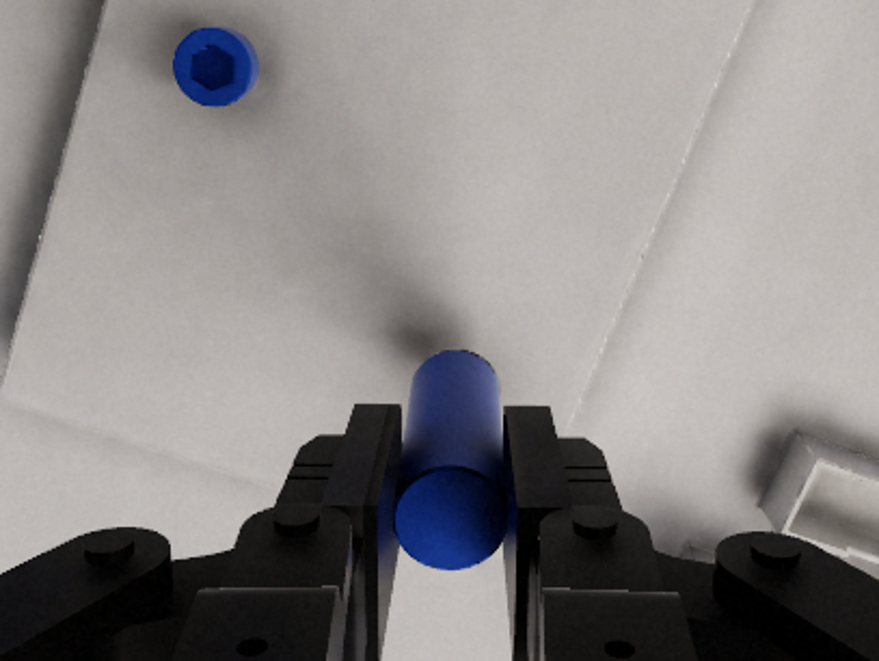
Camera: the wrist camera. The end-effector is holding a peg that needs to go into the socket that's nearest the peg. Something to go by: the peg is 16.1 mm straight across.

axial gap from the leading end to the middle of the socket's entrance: 10.4 mm
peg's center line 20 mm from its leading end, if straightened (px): (457, 435)
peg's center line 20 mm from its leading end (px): (453, 435)
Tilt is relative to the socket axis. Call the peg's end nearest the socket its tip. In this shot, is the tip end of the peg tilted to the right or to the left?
It's tilted to the right.
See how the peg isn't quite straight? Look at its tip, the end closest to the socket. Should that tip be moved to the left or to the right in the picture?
Left
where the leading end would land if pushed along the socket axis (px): (453, 371)
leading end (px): (454, 391)
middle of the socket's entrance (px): (456, 390)
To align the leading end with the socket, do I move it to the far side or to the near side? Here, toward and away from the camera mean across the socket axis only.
far side
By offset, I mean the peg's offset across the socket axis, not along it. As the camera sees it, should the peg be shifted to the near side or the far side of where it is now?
the far side
